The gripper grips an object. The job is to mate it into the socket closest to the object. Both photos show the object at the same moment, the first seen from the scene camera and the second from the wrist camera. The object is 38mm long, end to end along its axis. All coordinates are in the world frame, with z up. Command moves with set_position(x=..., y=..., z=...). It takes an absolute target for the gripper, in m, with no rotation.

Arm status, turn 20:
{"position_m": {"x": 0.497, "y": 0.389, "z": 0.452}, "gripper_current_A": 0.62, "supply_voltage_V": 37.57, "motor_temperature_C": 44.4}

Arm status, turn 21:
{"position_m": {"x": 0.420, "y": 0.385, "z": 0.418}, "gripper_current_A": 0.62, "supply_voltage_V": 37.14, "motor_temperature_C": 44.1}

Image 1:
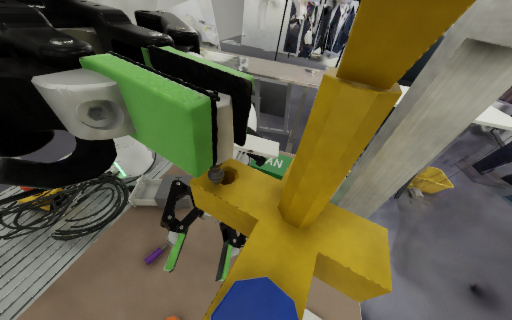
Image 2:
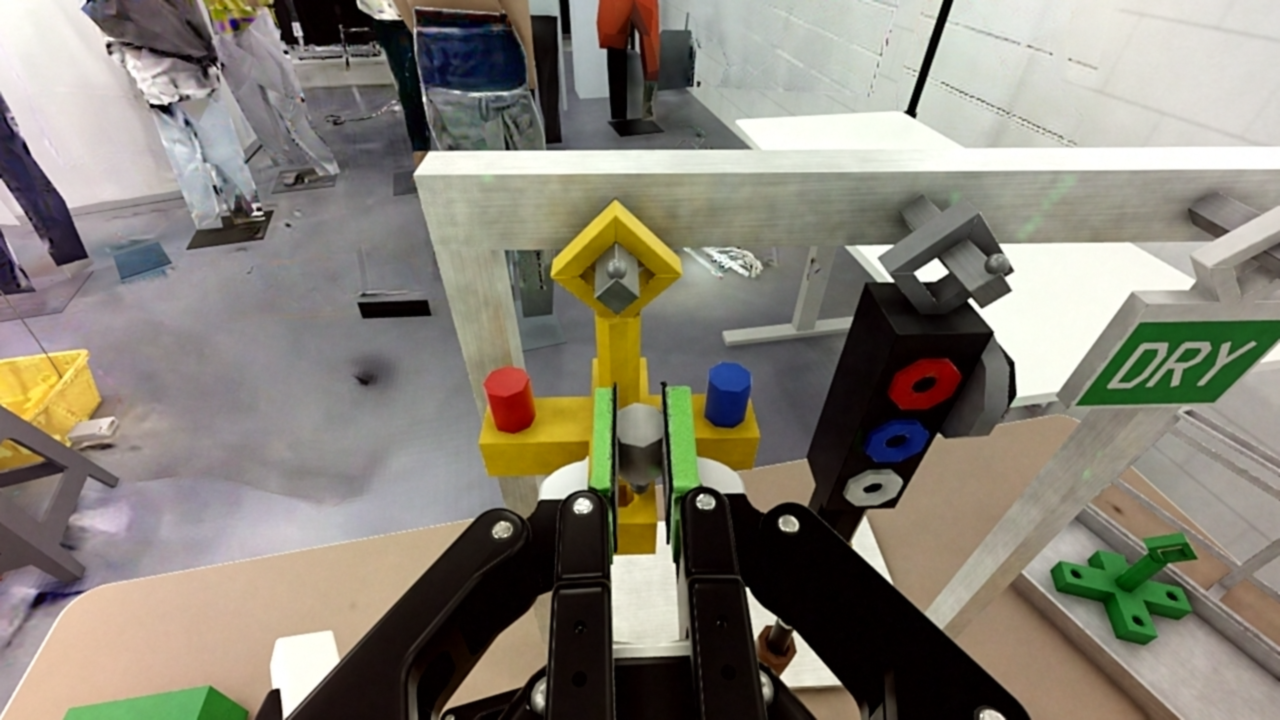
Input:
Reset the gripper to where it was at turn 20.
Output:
set_position(x=0.497, y=0.389, z=0.452)
